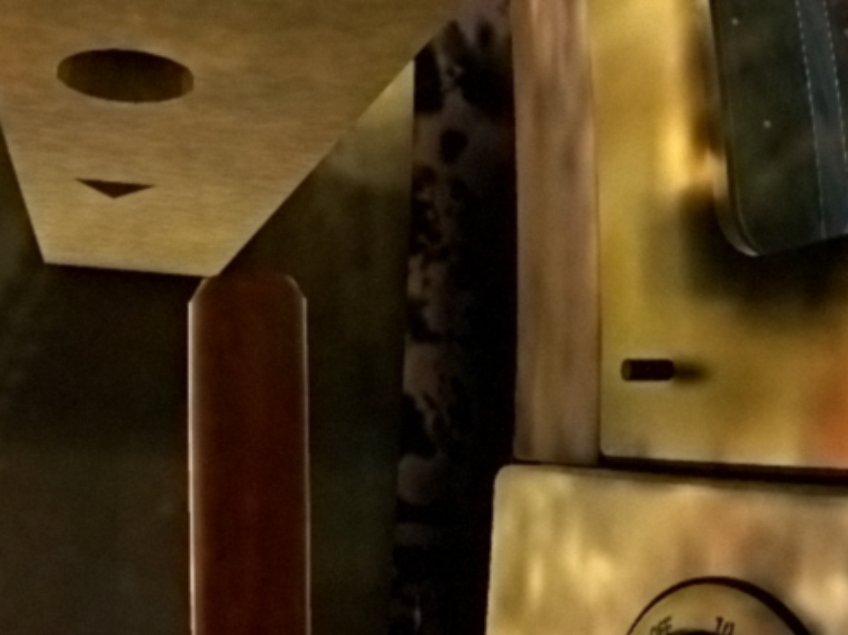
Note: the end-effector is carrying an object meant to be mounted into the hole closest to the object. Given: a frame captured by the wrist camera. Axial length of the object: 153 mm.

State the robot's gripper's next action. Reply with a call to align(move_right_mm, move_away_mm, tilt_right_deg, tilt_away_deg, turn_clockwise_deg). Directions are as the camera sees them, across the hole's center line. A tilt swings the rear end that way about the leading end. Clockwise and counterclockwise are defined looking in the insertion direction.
align(-11.1, 4.4, -4, 2, 0)
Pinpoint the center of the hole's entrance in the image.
(125, 77)
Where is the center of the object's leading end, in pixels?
(247, 279)
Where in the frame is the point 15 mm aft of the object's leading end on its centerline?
(249, 477)
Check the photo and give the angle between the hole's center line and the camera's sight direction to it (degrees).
69
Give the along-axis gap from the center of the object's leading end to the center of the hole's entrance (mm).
17.2
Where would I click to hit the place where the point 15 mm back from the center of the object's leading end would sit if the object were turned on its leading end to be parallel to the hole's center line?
(236, 476)
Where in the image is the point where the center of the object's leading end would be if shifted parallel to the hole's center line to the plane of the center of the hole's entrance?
(260, 69)
